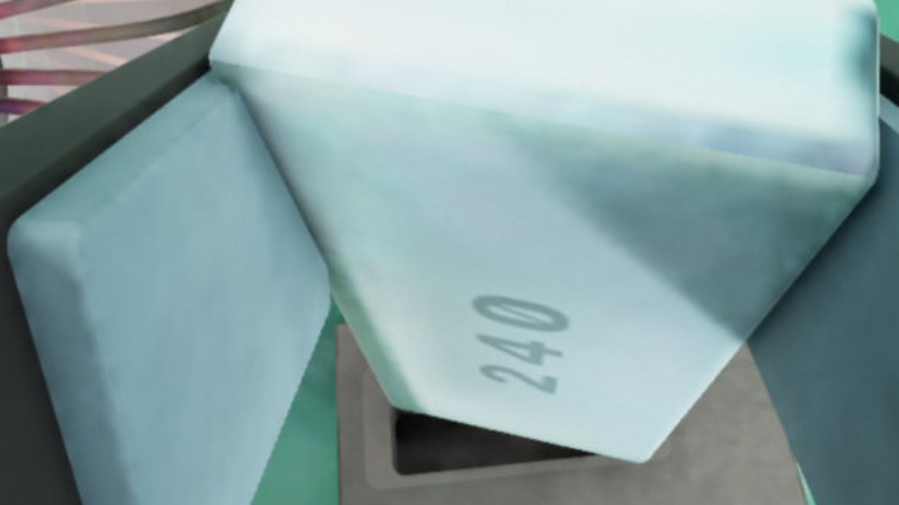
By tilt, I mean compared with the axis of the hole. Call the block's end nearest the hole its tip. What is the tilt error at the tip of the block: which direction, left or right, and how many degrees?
Right, 5°
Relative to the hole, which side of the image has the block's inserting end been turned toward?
Right
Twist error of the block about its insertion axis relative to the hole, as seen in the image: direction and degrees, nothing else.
clockwise 19°
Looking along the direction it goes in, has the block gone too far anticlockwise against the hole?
No
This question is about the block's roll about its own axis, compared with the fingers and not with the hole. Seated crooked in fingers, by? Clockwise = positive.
+11°
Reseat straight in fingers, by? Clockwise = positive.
-11°
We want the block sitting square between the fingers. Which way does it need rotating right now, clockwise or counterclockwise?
It needs rotating counterclockwise, by 11°.
